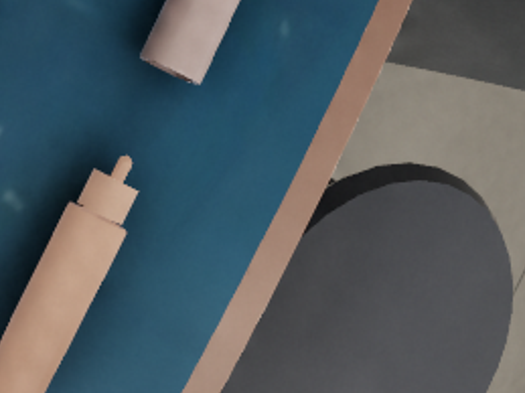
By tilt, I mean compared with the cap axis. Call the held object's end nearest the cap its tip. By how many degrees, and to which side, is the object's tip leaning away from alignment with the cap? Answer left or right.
2 degrees, right
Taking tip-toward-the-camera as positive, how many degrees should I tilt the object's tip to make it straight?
4 degrees
